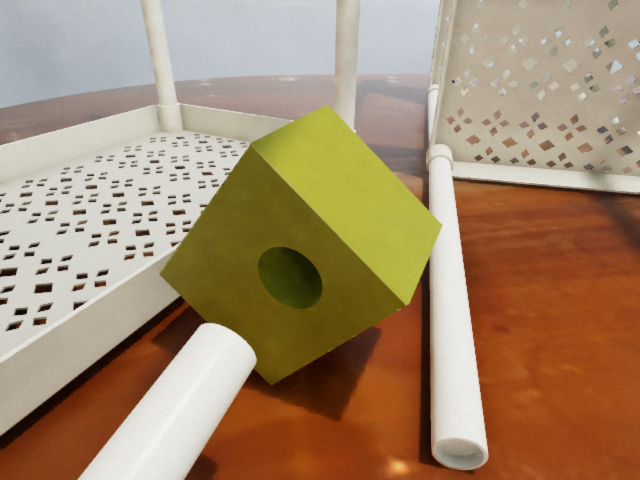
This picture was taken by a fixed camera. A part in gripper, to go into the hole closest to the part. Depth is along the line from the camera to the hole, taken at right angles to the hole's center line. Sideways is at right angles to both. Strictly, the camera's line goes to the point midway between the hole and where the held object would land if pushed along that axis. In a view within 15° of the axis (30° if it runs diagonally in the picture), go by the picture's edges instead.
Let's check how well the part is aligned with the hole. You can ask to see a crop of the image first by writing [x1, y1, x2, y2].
[50, 110, 420, 480]
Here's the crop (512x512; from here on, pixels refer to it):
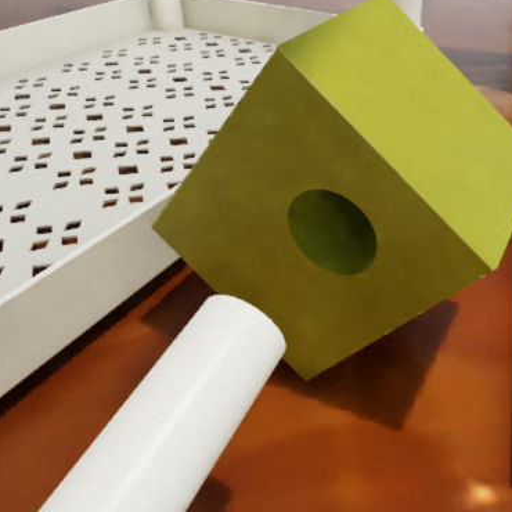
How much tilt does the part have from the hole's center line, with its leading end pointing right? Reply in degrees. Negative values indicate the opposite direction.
-6
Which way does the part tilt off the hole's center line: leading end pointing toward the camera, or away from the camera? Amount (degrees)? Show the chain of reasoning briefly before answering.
If it were straight, the part would be seen about 58° from end-on
It's seen about 66° from end-on
Its tail end leans 66 - 58 = 8° away from the camera, so its leading end points toward the camera
Final answer: Toward, 8 deg
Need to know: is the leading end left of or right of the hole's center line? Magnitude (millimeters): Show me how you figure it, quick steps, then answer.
Leading end at [245, 325], hole at [331, 233]
Gap along the axis ≈ 29.1 mm
Pushed straight in, it lands at [329, 232]
Its miss has a component of 1.9 px left
Scale that way ≈ 4.81 px/mm
Offset = 1.9 / 4.81 = 0.4 mm
Final answer: Left, 0.4 mm
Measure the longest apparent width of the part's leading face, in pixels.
93 px
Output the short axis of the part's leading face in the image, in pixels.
40 px
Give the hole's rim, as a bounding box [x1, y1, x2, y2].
[288, 189, 377, 274]
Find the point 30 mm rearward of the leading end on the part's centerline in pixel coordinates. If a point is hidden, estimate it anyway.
[119, 505]
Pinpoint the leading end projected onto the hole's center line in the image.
[248, 326]
